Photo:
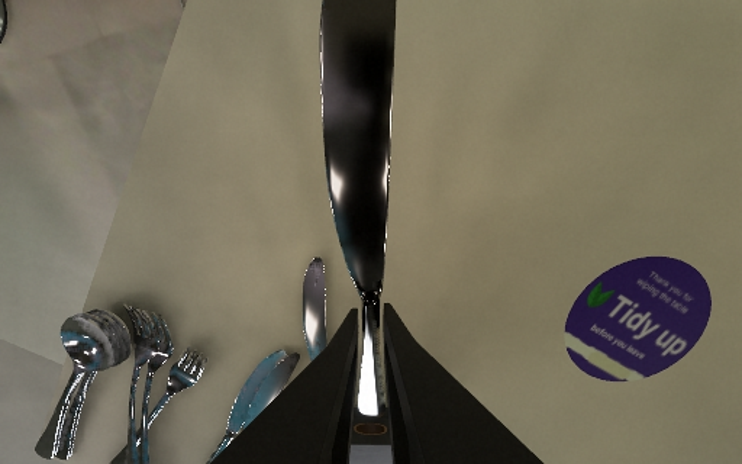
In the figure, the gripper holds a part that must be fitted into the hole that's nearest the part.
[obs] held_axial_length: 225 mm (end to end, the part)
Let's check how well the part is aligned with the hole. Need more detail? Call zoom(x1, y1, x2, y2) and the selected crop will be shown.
zoom(300, 314, 450, 464)
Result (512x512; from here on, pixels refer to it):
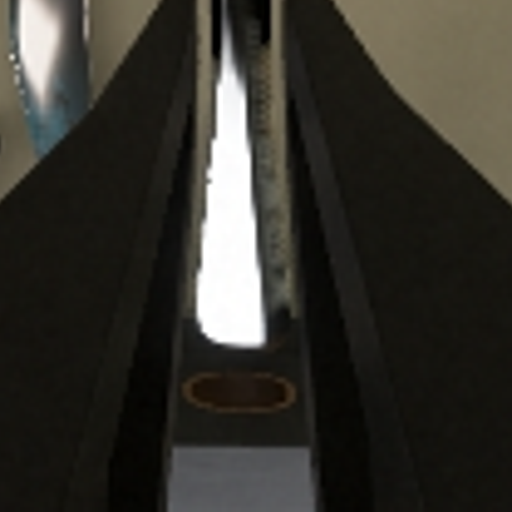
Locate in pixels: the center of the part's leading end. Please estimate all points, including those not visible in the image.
[242, 348]
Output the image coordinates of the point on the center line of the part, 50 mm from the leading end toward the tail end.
[241, 214]
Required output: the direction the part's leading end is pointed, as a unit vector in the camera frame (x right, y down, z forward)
[0.00, 0.85, 0.53]
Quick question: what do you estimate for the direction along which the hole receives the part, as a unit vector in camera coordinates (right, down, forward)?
[0.02, 0.85, 0.53]
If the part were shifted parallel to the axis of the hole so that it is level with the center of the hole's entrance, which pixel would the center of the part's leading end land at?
[242, 364]
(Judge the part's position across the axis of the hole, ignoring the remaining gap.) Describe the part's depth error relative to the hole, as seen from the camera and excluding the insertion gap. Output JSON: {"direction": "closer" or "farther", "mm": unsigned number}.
{"direction": "farther", "mm": 4.4}
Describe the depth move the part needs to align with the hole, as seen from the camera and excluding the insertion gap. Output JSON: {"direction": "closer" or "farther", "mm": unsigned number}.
{"direction": "closer", "mm": 4.4}
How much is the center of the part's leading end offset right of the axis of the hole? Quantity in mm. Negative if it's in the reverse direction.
+0.9
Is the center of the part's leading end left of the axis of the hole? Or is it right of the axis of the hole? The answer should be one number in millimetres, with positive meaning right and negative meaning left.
+0.9
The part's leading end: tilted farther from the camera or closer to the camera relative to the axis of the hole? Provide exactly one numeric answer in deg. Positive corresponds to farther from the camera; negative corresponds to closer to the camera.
0
